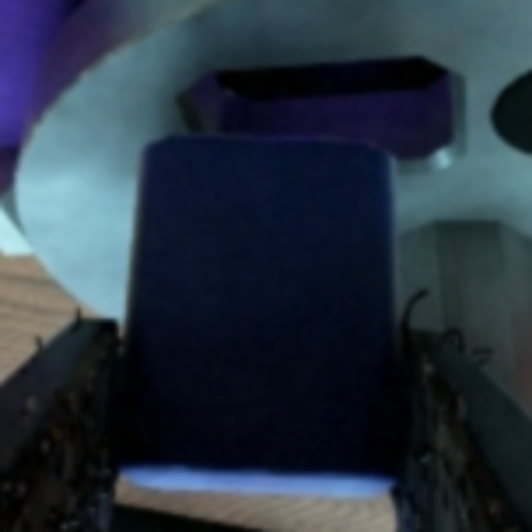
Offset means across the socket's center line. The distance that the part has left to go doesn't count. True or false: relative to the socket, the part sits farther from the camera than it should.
True

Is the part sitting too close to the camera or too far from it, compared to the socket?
Too far

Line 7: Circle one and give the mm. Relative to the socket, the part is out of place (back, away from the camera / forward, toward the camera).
Back, away from the camera, 2.7 mm

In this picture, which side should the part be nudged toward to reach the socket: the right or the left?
It should be nudged toward the right.

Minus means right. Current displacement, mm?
6.2 mm

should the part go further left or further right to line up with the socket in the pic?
further right

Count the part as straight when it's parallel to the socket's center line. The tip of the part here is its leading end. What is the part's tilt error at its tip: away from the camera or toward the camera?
The tip is off by 8.6° toward the camera.

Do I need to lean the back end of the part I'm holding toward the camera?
Yes.

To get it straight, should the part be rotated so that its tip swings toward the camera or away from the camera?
Away from the camera

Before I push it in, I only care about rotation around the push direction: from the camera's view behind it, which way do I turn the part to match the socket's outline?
Counterclockwise

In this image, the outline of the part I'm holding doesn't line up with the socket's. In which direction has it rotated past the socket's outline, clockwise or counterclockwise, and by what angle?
Clockwise, 11.3°.

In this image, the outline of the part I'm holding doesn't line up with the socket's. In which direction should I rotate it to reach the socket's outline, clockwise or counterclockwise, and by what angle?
Counterclockwise, 11.3°.
